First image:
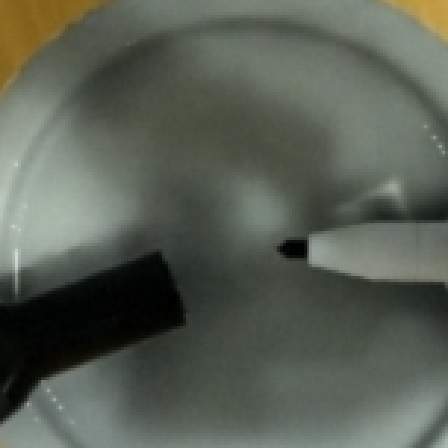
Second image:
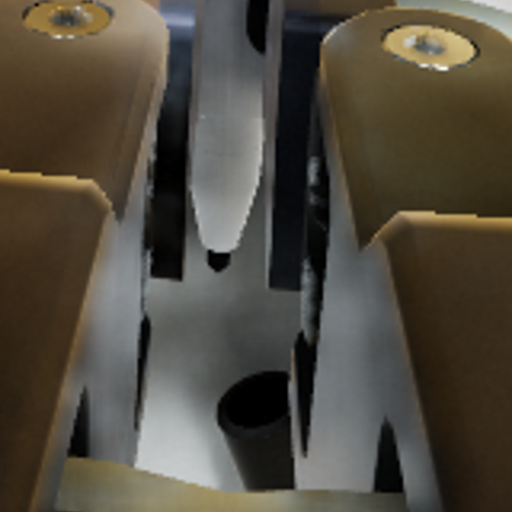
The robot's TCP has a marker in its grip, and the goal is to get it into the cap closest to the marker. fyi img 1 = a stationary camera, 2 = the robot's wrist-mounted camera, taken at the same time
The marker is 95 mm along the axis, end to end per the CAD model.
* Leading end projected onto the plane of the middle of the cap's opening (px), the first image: (176, 286)
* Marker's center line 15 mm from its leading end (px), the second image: (225, 149)
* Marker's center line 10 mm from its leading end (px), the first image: (357, 250)
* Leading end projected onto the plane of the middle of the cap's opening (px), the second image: (258, 379)
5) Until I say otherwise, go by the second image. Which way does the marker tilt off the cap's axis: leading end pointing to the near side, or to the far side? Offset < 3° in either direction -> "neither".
Far side
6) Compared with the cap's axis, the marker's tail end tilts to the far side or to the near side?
Near side
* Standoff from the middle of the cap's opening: 13.1 mm
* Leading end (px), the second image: (217, 273)
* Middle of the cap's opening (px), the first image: (174, 286)
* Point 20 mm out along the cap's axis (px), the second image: (195, 235)
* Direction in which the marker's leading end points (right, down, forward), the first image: [-0.99, -0.02, 0.11]
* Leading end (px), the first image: (275, 249)
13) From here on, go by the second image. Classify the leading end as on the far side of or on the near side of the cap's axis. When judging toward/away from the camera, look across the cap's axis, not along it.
Far side
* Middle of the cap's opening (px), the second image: (260, 401)
